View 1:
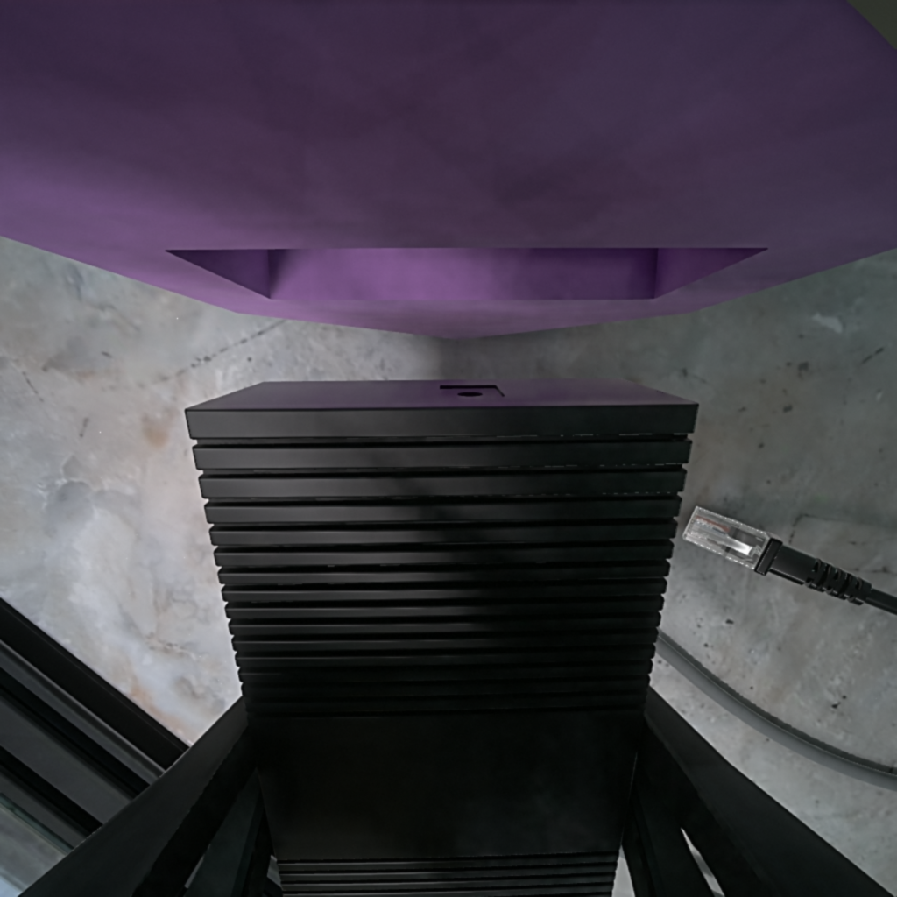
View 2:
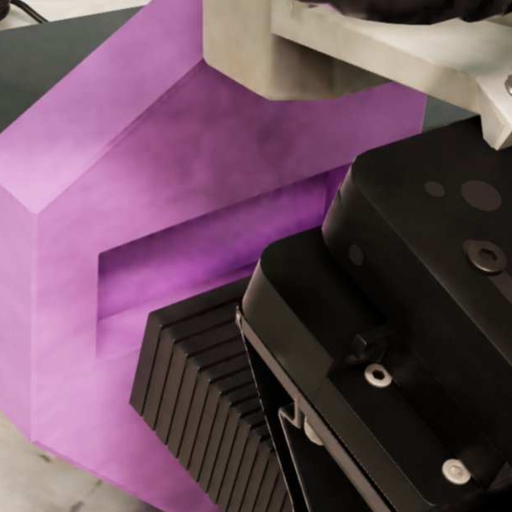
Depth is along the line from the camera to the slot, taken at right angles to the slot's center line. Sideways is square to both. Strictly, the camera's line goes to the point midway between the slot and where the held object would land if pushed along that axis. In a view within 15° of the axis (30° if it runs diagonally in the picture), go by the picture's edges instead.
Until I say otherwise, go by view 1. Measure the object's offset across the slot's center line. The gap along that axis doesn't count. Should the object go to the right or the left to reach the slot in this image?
The right
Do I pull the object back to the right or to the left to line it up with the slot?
right
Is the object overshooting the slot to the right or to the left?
left
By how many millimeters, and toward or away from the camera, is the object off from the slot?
1.5 mm away from the camera.
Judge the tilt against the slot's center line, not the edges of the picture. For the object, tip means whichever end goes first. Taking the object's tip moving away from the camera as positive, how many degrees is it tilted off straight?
-9°
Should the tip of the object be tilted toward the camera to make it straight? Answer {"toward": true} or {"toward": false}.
{"toward": false}
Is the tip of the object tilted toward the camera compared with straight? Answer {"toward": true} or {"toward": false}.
{"toward": true}
